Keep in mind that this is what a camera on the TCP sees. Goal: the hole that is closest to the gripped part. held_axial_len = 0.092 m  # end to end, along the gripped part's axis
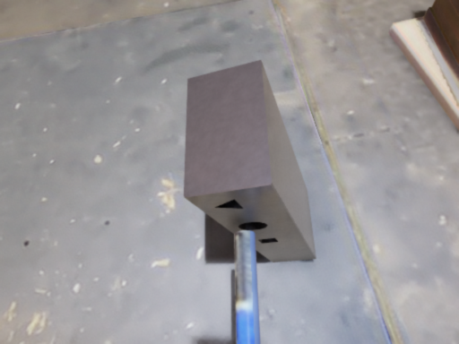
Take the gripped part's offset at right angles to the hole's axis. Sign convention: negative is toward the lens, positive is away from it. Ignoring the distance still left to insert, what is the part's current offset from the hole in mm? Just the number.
-3

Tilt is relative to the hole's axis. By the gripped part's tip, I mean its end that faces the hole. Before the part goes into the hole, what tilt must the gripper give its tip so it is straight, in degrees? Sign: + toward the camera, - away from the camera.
+5°

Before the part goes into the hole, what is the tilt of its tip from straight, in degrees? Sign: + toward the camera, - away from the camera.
-5°

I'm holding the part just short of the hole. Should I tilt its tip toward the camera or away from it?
Toward the camera.

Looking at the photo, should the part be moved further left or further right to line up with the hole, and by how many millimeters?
Further right, 4 mm
